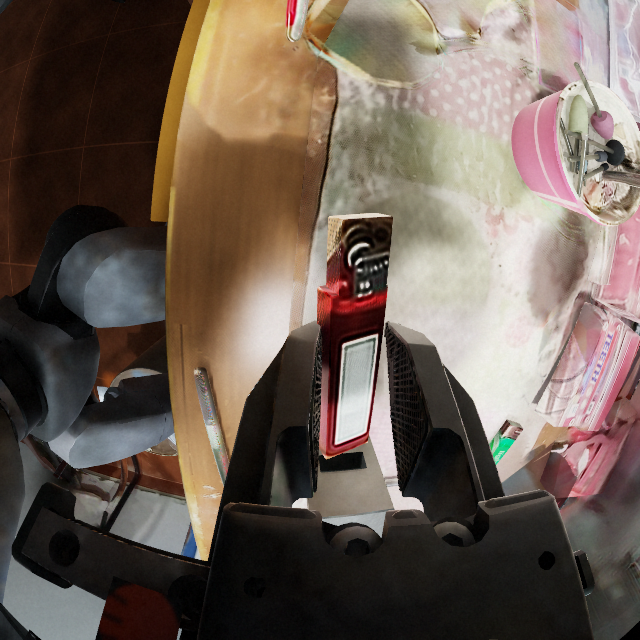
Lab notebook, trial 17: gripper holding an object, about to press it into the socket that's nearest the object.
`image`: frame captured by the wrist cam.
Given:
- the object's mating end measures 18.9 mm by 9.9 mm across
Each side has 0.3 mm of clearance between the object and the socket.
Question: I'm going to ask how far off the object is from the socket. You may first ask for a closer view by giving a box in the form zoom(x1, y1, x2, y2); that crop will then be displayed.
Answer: zoom(210, 260, 500, 550)
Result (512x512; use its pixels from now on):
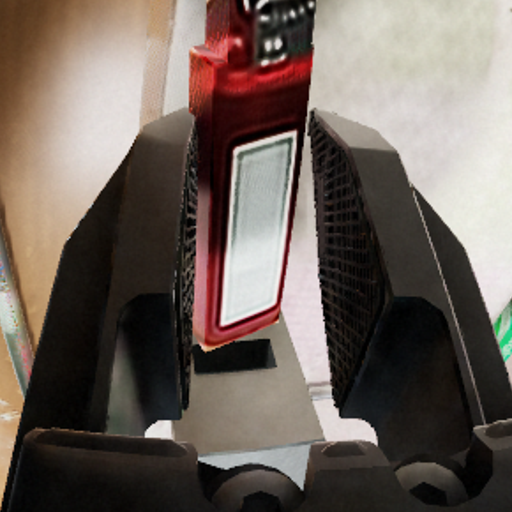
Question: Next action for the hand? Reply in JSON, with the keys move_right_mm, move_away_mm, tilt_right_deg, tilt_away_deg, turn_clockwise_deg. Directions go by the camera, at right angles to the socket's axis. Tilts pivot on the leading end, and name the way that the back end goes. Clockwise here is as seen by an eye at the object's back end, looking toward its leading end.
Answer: {"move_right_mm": 0.5, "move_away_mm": 0.5, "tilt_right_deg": -1, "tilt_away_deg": 6, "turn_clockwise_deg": 19}
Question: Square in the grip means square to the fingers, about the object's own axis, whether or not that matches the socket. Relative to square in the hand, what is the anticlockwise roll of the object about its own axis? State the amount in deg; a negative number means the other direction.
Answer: 27
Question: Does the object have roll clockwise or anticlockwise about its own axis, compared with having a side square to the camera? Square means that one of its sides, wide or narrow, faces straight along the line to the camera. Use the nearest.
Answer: Anticlockwise
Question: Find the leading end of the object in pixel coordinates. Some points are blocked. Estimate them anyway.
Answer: [233, 325]
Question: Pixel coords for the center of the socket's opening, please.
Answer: [233, 356]
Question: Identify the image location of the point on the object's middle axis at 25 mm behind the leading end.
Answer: [238, 243]
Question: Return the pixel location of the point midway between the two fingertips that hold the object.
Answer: [246, 118]
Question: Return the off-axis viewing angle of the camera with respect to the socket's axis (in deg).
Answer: 44°
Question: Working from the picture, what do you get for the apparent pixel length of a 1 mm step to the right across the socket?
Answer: 4.2
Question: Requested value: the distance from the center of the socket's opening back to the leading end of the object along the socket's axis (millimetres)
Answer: 10.8 mm
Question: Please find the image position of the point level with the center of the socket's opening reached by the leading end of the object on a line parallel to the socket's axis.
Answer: [231, 358]
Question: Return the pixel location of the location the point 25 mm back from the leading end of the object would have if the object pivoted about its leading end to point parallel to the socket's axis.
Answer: [236, 235]
